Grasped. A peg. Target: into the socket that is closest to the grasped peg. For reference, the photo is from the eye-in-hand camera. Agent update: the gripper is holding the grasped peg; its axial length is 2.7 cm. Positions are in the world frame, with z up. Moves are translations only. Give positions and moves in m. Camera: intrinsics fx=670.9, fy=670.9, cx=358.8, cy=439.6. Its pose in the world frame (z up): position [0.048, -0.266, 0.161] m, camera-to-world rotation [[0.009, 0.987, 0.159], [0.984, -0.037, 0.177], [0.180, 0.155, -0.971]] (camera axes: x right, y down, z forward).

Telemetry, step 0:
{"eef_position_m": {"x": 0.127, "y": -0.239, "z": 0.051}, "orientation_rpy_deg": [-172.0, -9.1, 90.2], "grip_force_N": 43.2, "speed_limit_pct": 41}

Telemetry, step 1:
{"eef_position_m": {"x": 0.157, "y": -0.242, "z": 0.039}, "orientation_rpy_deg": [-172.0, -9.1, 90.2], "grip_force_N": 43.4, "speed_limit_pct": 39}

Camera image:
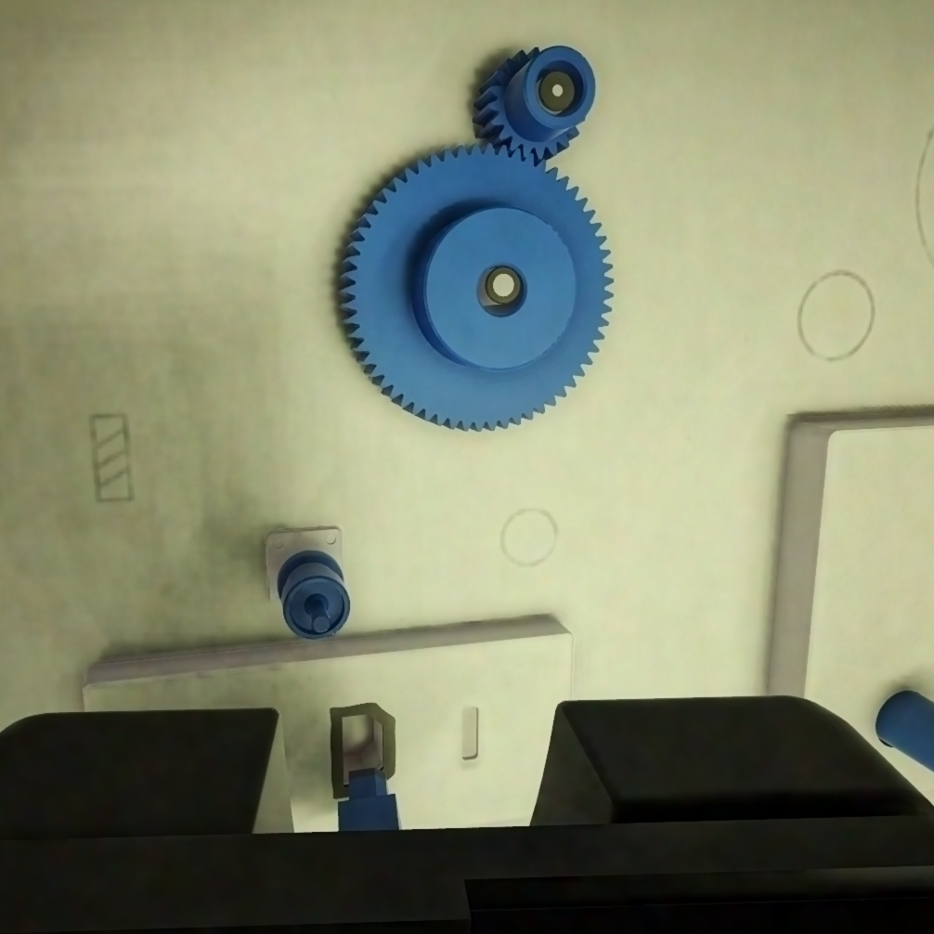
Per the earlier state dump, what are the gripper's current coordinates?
{"x": 0.157, "y": -0.242, "z": 0.039}
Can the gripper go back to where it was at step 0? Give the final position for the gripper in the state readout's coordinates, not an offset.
{"x": 0.127, "y": -0.239, "z": 0.051}
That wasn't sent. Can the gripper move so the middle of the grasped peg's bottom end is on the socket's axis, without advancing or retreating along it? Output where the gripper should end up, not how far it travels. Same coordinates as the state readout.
{"x": 0.151, "y": -0.242, "z": 0.039}
